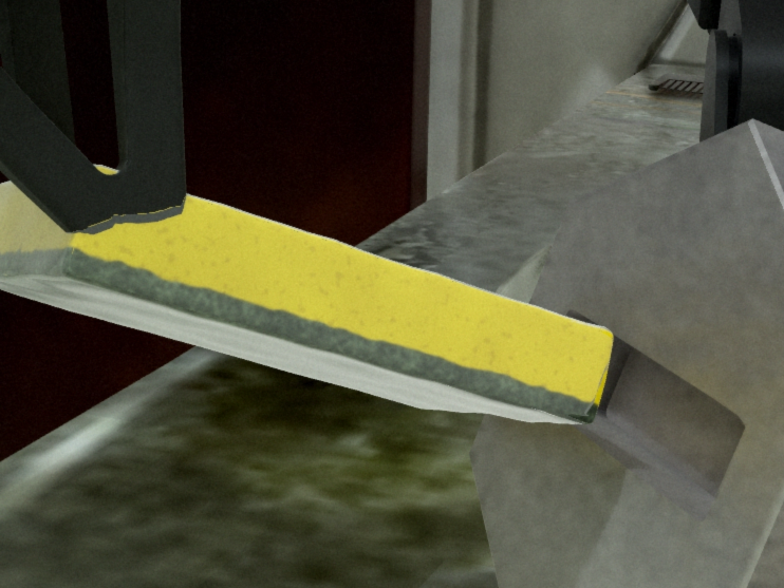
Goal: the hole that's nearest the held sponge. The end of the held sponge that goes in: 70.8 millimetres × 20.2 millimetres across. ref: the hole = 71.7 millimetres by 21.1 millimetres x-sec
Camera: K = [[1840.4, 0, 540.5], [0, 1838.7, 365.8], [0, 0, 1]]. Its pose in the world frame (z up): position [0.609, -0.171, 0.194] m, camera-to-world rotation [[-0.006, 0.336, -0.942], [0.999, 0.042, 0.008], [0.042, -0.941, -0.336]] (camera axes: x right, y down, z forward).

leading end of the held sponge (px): (515, 373)
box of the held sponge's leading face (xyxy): [424, 325, 622, 430]
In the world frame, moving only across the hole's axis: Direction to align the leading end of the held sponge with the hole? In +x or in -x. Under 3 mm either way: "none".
+x
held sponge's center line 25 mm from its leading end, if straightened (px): (411, 343)
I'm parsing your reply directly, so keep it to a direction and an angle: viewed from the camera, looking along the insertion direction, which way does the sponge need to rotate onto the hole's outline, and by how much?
clockwise 17.1°
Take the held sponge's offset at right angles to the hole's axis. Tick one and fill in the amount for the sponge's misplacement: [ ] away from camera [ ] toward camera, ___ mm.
Away from camera, 26.3 mm
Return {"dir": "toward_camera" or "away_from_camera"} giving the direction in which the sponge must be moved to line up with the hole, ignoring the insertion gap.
{"dir": "toward_camera"}
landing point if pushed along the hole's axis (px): (563, 387)
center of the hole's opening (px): (630, 407)
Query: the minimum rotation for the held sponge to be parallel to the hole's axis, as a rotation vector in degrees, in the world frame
[0, 0, 0]
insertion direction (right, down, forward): [0.82, 0.24, 0.52]
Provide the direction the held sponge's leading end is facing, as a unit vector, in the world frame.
[-0.41, 0.83, -0.37]
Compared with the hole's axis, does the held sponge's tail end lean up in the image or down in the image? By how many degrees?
0.2° up
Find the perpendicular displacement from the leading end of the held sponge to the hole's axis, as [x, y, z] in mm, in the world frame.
[22.4, 13.1, 4.7]
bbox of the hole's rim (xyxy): [532, 306, 748, 525]
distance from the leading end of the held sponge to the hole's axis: 26.3 mm
